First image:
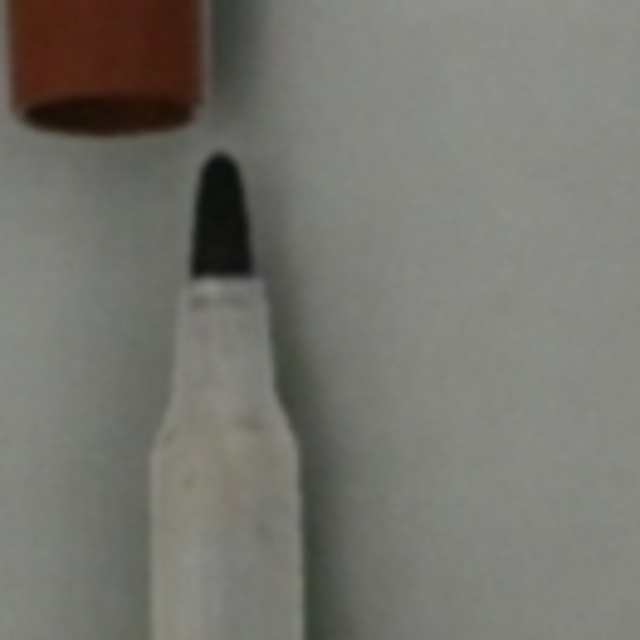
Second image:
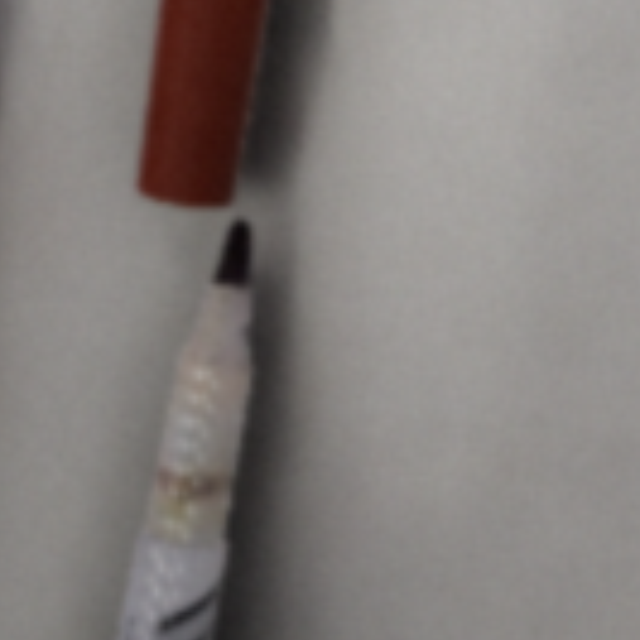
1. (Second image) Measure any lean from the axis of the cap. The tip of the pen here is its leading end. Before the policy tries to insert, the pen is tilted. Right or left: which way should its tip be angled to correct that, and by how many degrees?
Left, 2 degrees
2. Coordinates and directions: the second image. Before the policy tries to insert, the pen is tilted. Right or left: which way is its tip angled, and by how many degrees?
Right, 2 degrees
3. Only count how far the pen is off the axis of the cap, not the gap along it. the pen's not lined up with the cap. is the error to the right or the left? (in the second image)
to the right
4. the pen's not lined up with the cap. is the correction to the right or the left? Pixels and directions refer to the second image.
to the left
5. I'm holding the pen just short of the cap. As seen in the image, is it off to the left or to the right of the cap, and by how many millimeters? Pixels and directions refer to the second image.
To the right, 7 mm
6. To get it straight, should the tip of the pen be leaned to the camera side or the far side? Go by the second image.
Lean it 4° to the camera side.
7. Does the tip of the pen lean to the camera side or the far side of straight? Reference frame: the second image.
It leans to the far side, by 4°.
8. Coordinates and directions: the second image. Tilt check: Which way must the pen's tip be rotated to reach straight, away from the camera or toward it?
The tip must be rotated 4° toward the camera.
